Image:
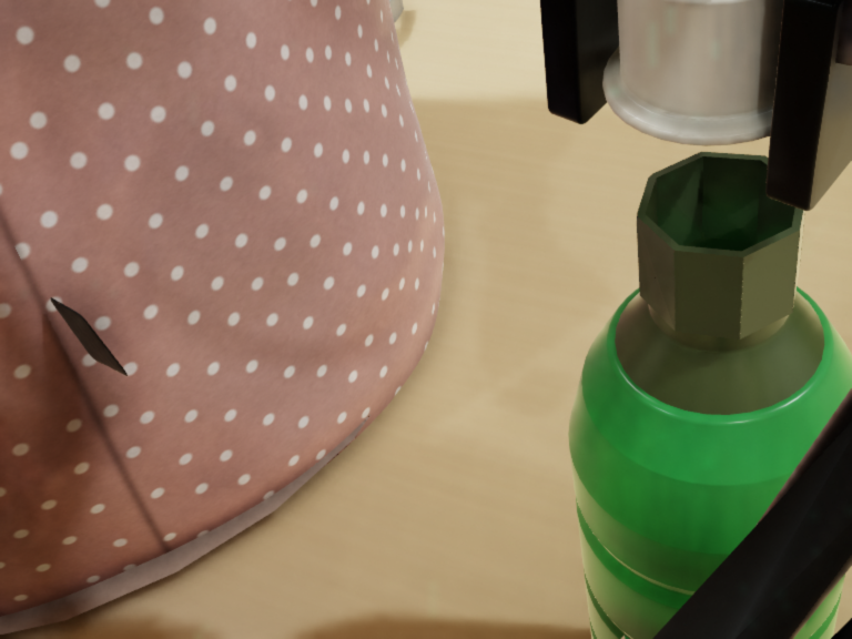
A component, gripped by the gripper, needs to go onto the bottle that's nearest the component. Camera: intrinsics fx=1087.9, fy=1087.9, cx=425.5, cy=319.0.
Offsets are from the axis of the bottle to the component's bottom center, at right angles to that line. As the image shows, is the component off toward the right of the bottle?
No
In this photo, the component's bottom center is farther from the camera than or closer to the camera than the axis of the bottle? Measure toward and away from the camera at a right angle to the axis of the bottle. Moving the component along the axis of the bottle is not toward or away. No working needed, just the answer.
farther
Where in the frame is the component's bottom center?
(715, 79)
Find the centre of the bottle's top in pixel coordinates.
(722, 201)
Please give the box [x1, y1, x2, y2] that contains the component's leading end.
[603, 19, 832, 148]
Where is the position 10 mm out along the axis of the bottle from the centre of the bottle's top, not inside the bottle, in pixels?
(723, 154)
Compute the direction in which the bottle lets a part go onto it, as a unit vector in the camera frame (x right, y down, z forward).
[0.17, 0.70, 0.70]
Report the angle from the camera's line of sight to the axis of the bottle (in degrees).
50°
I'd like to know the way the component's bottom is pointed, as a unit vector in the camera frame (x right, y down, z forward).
[0.17, 0.69, 0.70]
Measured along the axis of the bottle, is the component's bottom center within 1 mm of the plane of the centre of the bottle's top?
no
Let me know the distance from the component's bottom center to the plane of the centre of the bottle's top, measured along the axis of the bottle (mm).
22.2 mm
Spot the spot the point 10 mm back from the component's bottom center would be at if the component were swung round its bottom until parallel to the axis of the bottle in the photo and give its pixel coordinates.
(716, 24)
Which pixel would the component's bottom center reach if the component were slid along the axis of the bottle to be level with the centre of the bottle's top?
(713, 186)
